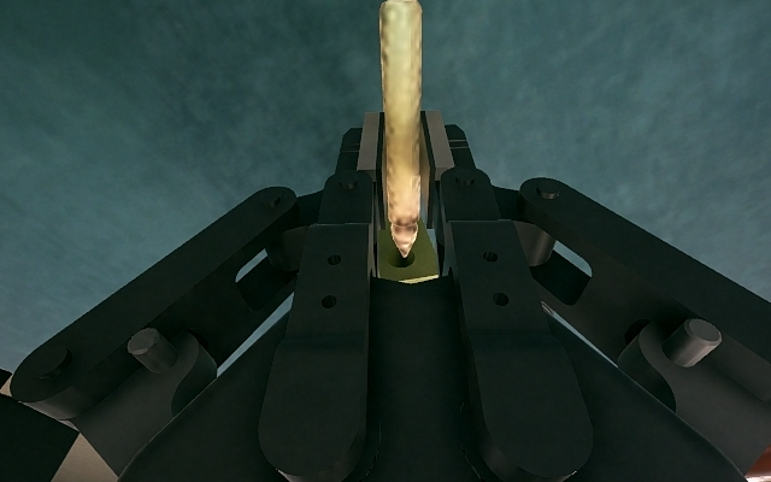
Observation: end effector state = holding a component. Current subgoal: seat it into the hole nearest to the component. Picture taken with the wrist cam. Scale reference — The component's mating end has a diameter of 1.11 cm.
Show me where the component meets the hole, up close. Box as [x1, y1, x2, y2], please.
[350, 170, 480, 300]
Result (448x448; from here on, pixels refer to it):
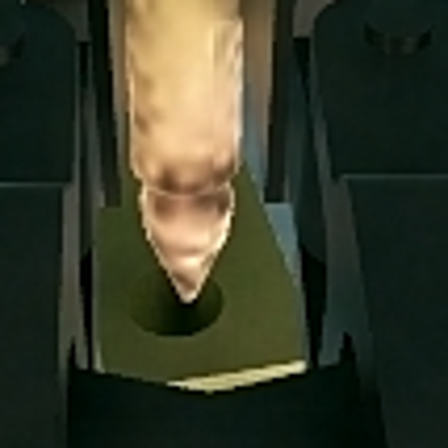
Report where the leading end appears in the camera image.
(188, 297)
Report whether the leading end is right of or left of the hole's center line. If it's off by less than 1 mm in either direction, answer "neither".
Right
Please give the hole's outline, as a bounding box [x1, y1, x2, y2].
[125, 267, 223, 337]
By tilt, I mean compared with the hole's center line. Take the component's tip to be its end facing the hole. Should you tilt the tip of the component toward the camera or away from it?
away
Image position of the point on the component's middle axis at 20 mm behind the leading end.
(185, 158)
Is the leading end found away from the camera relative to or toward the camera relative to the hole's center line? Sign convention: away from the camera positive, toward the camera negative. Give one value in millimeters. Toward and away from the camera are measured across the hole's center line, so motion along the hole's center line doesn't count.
-2.3
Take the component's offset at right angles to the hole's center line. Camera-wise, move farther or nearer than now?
Farther
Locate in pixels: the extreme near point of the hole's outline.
(174, 337)
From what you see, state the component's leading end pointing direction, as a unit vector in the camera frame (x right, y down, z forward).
[0.04, 0.83, 0.55]
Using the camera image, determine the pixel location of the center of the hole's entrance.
(174, 301)
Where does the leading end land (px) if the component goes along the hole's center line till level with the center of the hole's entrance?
(188, 313)
